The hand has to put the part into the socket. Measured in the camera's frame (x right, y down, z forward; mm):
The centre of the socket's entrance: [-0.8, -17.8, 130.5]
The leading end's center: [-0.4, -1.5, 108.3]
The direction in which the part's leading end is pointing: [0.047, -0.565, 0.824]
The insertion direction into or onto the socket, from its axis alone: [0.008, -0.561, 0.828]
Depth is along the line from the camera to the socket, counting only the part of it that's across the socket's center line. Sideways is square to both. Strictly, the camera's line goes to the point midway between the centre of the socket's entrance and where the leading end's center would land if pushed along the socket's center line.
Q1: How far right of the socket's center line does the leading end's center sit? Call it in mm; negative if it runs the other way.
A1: 1
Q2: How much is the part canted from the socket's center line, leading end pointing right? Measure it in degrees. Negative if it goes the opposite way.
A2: 2.2
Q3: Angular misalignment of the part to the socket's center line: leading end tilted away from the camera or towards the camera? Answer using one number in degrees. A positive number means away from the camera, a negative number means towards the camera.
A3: -0.4
